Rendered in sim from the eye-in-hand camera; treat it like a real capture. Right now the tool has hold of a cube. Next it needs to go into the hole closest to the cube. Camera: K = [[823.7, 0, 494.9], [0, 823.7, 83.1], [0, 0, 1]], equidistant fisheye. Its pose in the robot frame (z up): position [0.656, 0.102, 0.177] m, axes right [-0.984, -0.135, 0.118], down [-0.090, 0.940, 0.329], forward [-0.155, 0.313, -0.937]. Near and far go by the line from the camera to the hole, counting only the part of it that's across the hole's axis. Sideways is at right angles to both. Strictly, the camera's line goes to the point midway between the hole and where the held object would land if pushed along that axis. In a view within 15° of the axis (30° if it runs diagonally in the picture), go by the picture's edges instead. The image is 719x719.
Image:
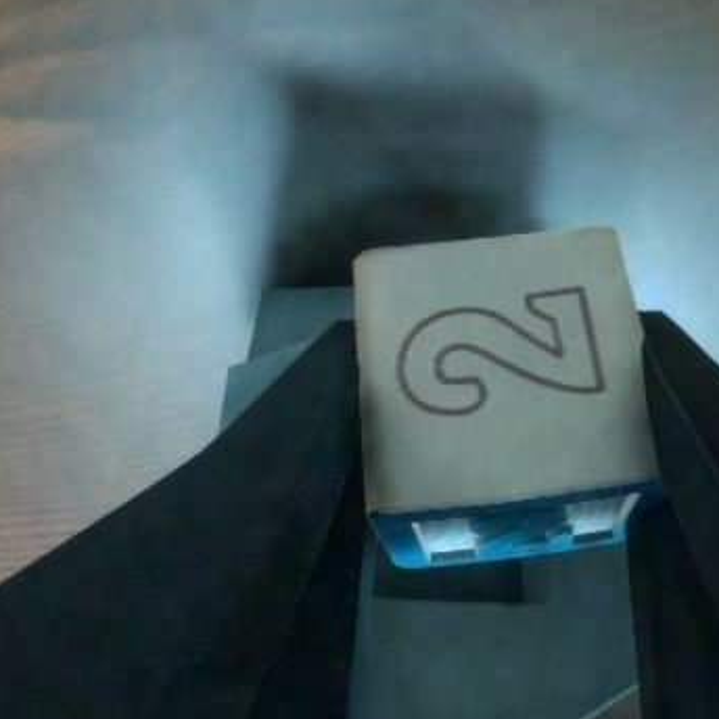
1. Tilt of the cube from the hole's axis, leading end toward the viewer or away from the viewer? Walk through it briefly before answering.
Leading end at (502, 450)
20 mm back along its center line: (503, 394)
If it were straight, that would be at (542, 383)
The difference has a component of 26.7 px toward the viewer
At about 7.65 px/mm, that's 26.7 / 7.65 = 3.5 mm
Its back end leans asin(3.5 / 20) = 10° that way, so its leading end points away from the viewer
=> Away

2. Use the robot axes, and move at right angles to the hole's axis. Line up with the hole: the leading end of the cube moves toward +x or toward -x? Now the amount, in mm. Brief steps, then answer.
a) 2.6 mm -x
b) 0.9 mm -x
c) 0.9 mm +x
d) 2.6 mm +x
Move to the right ≈ -0.5 mm, along [-0.85, 0.25, 0.46]
Move away from the viewer ≈ 2.5 mm, along [-0.52, -0.31, -0.80]
x: -0.5 × -0.85 + 2.5 × -0.52 = -0.9 mm
=> b

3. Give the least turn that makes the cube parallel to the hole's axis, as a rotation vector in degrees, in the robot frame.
[4, -5, -12]

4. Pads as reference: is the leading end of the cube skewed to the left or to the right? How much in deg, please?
Left, 1°

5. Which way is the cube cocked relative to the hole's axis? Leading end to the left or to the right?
Right

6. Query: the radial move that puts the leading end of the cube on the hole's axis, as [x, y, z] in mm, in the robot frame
[-0.9, -0.9, -2.2]

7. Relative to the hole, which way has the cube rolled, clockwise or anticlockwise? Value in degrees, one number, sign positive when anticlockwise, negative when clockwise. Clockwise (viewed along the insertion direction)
+6

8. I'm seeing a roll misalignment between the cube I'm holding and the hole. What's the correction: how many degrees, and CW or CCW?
6° CW

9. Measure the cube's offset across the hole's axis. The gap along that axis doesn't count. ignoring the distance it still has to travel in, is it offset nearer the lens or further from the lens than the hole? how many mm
nearer the lens, 2.5 mm

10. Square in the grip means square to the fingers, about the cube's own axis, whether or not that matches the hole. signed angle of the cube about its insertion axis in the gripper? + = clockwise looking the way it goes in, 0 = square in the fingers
-6°

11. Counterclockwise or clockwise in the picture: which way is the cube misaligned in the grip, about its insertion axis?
counterclockwise

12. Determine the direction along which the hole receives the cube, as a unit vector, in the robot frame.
[0.05, 0.92, -0.39]
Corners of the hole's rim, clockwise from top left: (369, 427), (541, 440), (551, 603), (361, 595)
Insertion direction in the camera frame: [-0.22, 0.73, 0.65]
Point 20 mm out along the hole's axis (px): (481, 476)
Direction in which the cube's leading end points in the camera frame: [0.00, 0.69, 0.72]
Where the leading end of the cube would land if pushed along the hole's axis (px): (452, 528)
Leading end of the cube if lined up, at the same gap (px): (507, 434)
